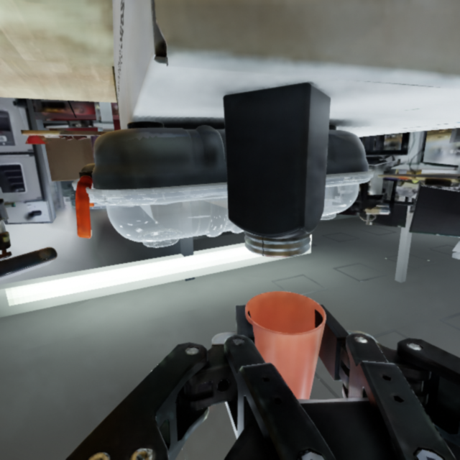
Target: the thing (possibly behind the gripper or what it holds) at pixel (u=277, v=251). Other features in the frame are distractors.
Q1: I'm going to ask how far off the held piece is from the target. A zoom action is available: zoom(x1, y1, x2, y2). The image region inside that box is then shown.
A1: zoom(150, 220, 380, 450)
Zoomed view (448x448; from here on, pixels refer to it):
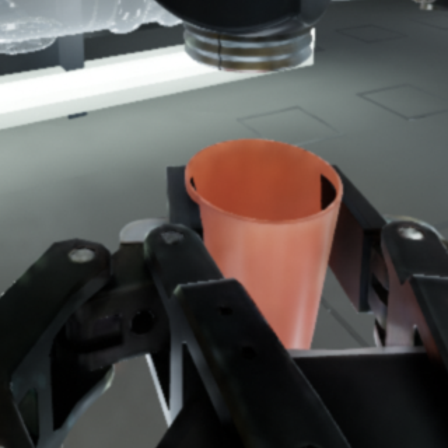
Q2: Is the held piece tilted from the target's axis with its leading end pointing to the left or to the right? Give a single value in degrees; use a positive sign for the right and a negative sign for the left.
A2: 1
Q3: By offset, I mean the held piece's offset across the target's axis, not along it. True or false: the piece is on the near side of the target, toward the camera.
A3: False
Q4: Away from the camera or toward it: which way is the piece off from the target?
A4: away
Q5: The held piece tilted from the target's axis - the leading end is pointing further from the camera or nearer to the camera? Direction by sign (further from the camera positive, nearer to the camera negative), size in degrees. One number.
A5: 0
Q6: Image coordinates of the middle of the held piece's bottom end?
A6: (262, 173)
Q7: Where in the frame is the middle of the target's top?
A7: (247, 62)
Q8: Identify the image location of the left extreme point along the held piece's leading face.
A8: (184, 167)
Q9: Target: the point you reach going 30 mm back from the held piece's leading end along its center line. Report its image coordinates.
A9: (258, 271)
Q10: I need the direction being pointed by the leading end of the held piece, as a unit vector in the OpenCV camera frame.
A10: [-0.01, -0.97, -0.25]
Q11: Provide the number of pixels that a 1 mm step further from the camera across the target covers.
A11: 1.3
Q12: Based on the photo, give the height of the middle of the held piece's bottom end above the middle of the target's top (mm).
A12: 31.2 mm
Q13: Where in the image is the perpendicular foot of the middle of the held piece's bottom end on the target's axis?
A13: (246, 176)
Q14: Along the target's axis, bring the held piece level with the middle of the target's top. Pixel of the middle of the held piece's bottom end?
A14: (264, 60)
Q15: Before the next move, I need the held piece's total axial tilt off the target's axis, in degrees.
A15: 1 degree
